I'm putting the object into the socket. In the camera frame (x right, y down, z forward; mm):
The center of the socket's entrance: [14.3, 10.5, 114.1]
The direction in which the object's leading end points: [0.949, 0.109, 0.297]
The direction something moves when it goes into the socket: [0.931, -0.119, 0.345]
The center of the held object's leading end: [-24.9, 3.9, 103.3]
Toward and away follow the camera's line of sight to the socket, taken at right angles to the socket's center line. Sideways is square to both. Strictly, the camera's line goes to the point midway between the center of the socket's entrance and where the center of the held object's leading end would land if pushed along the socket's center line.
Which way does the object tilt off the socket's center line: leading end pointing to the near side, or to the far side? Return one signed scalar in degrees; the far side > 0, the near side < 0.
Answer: -2

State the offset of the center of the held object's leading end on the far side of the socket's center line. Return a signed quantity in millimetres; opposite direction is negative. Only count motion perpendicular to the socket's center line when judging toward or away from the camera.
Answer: 2.3

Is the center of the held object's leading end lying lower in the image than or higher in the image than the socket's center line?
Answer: Higher

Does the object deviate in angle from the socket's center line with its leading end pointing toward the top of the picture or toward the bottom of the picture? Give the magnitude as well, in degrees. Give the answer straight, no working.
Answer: 13° down
